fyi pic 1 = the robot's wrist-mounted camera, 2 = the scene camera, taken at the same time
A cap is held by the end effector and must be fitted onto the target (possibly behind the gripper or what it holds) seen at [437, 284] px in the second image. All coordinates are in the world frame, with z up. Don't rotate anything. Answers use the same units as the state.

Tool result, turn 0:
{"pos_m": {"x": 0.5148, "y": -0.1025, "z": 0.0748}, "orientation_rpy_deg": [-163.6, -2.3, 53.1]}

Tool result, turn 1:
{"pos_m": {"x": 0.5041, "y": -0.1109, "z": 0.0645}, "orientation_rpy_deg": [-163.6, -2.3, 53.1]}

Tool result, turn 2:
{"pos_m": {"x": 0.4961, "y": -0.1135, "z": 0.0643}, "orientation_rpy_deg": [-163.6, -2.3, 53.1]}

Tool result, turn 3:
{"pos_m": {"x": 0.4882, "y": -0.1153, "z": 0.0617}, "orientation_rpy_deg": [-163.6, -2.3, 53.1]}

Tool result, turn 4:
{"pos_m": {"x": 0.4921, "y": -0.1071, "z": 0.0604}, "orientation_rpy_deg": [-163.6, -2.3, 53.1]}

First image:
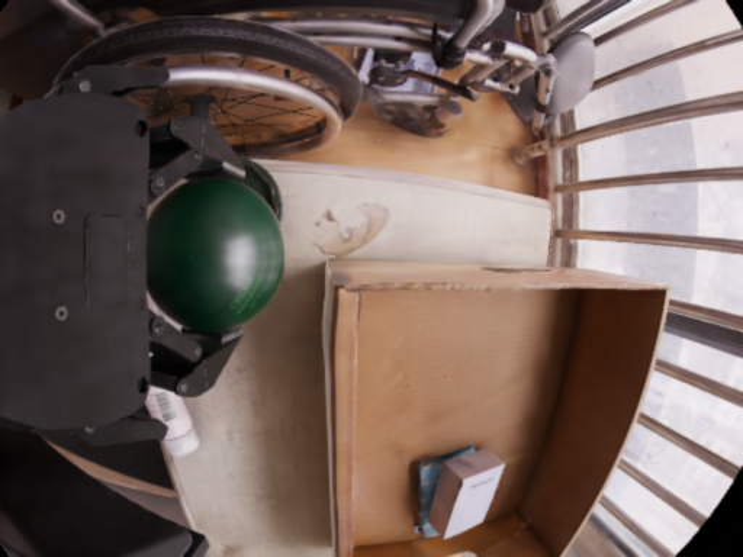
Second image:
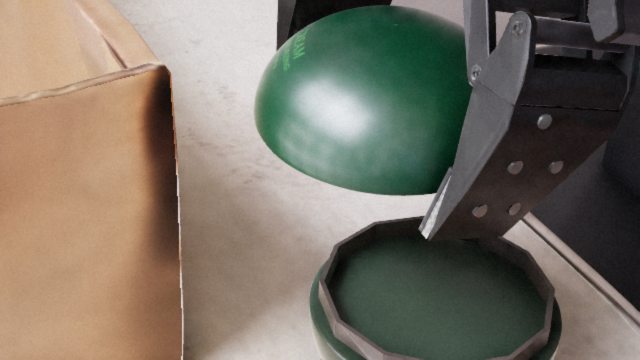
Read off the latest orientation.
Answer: [-163.6, -2.3, 53.1]
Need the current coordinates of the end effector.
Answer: {"x": 0.4921, "y": -0.1071, "z": 0.0604}
